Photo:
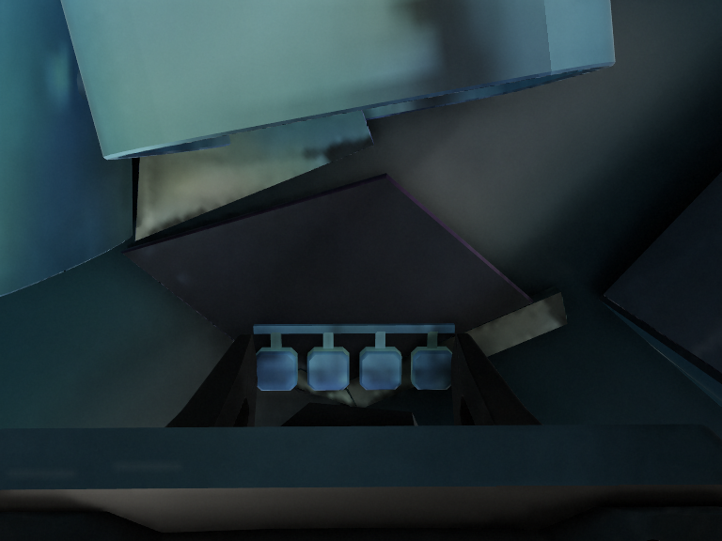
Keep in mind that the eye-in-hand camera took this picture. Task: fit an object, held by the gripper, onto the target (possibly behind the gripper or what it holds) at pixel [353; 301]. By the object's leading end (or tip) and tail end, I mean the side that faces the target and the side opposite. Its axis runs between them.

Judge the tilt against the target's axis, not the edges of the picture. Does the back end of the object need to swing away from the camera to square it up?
Yes

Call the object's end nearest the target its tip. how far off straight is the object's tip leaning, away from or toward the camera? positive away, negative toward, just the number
+2°

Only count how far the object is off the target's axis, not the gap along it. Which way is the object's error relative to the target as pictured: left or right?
Right

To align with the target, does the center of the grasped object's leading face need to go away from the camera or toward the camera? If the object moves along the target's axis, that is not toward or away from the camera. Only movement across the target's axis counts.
Toward

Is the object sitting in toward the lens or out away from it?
out
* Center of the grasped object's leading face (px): (354, 354)
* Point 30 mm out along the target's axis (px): (351, 341)
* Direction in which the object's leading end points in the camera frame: [-0.02, -0.19, 0.98]
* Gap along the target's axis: 1.1 mm
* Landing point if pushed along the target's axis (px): (354, 353)
